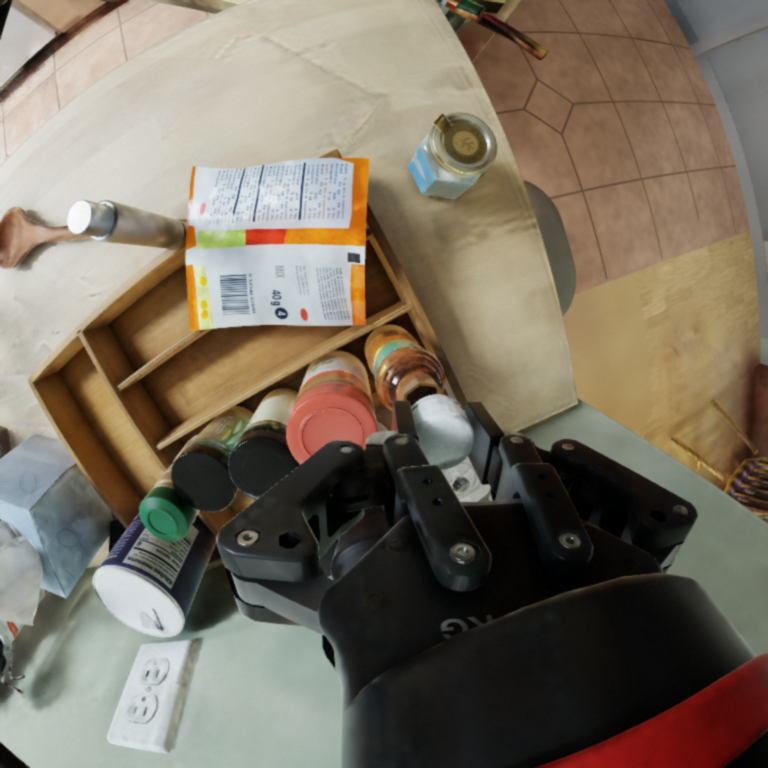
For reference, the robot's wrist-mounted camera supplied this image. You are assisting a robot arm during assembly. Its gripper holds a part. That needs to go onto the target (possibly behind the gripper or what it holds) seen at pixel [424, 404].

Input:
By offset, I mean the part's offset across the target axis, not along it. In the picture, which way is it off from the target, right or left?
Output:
right

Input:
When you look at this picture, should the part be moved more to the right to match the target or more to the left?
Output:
left

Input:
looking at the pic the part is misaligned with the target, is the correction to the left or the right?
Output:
to the left

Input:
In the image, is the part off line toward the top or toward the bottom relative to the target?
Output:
Toward the bottom

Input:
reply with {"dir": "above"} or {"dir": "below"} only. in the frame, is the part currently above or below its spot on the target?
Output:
{"dir": "below"}

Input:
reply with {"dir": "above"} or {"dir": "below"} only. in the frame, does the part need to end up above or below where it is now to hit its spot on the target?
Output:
{"dir": "above"}

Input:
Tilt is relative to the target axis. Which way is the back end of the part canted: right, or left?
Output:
It's canted left.
